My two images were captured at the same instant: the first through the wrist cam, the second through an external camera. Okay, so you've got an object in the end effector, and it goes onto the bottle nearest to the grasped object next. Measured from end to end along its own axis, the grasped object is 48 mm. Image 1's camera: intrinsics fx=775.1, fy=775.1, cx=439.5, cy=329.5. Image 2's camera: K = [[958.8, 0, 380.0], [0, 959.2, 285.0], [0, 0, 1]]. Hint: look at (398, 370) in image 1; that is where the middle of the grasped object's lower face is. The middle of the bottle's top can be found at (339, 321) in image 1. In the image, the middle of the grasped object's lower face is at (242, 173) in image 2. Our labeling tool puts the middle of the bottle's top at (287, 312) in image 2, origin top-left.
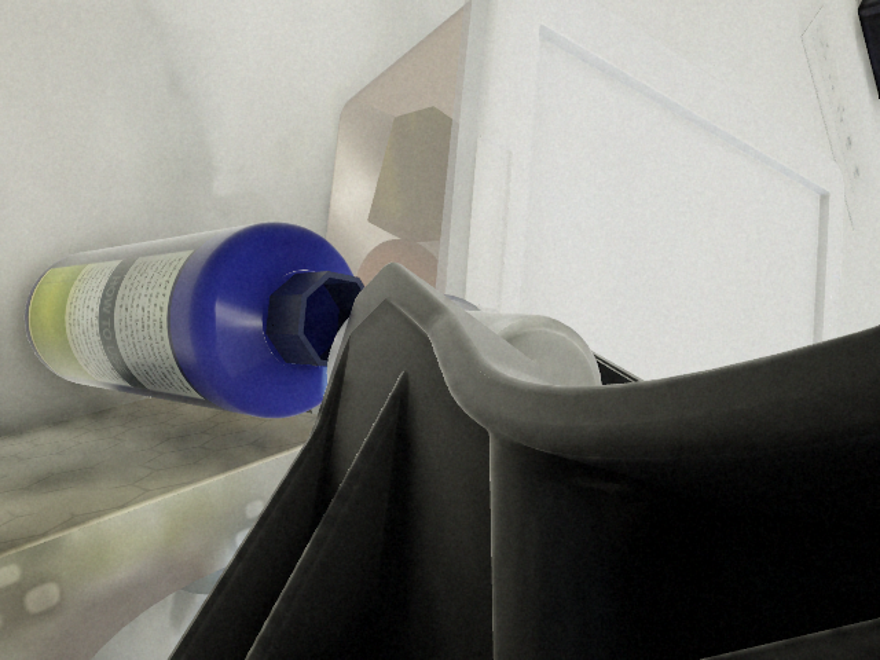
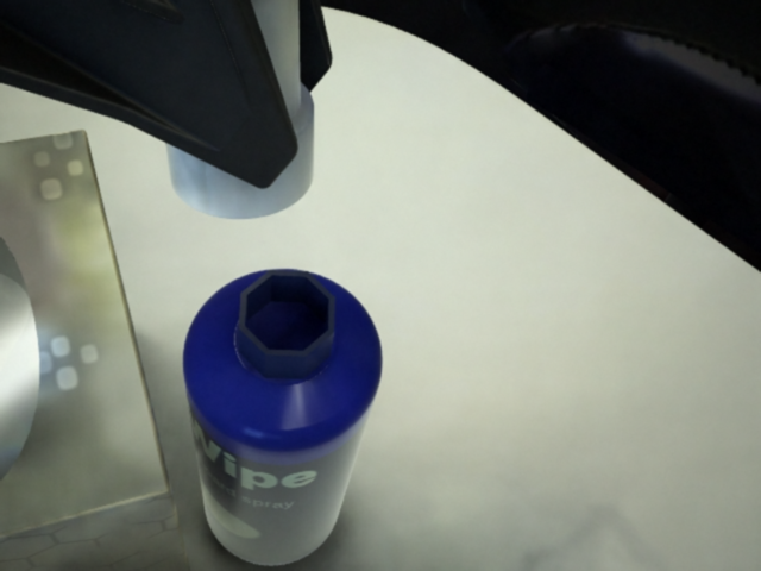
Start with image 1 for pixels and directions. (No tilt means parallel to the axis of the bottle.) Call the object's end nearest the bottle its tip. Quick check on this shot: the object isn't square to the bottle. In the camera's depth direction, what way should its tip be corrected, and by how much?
Toward the camera, 16°
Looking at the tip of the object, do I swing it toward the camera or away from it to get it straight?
Toward
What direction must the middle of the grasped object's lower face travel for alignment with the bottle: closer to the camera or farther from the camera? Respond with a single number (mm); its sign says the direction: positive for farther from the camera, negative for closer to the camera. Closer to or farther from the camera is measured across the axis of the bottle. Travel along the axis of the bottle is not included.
13.2
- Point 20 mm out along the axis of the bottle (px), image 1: (394, 321)
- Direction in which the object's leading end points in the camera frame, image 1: [-0.46, -0.04, 0.89]
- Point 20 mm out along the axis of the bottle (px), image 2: (290, 270)
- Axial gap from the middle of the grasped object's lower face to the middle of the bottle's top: 37.4 mm
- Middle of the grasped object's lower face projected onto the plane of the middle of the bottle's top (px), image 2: (243, 263)
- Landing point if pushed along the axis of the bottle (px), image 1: (289, 361)
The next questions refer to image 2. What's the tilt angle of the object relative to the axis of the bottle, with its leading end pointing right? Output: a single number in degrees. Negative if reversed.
3
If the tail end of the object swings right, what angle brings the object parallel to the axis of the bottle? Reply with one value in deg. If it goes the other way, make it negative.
3
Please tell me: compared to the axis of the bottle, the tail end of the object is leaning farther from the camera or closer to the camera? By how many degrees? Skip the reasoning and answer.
Farther, 16°
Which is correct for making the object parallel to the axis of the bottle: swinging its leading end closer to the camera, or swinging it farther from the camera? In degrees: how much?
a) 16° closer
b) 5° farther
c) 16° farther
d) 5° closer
c
